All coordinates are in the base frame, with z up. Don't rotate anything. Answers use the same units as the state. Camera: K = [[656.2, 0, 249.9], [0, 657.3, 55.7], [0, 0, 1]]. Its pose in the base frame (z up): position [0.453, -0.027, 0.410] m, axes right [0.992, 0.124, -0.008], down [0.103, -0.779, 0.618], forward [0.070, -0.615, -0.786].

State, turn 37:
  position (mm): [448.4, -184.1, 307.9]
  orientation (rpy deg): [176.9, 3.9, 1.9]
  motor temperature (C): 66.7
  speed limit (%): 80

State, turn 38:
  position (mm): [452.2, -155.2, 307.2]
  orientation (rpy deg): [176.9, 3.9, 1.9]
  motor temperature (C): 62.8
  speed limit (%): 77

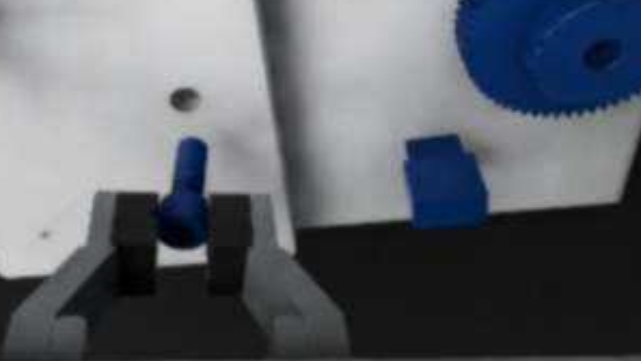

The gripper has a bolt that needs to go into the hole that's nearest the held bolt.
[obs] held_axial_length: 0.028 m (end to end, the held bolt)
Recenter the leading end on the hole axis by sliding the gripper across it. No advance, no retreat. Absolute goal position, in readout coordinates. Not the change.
[449.1, -149.3, 307.2]

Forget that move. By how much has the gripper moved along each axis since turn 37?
[3.8, 28.9, -0.7]
